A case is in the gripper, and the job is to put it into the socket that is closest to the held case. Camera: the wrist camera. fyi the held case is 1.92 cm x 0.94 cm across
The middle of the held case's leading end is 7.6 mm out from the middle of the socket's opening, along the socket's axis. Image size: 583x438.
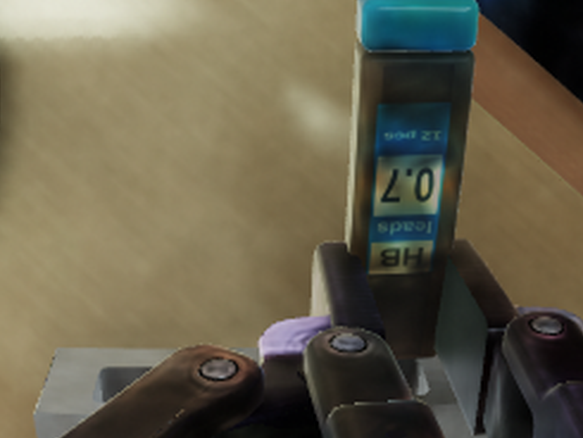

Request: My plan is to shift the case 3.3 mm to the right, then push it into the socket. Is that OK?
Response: Not yet. That move goes the wrong way. Swing the case's tail end 3° to the left and 8° away from the viewer, pivoting on its leading end. Shift the case 3.3 mm to the left. Then guide it straight in.

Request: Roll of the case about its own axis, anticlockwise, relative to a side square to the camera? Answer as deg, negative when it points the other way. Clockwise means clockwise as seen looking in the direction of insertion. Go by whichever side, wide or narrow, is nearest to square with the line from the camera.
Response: 12

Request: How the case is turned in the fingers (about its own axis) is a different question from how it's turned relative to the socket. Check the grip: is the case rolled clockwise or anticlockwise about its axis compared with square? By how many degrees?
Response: Clockwise, 1°
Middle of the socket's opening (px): (369, 379)
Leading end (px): (387, 348)
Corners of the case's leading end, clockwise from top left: (337, 335), (429, 330), (438, 360), (342, 365)
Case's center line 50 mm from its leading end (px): (409, 126)
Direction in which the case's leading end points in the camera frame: [0.02, 0.93, 0.38]
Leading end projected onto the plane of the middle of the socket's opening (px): (385, 378)
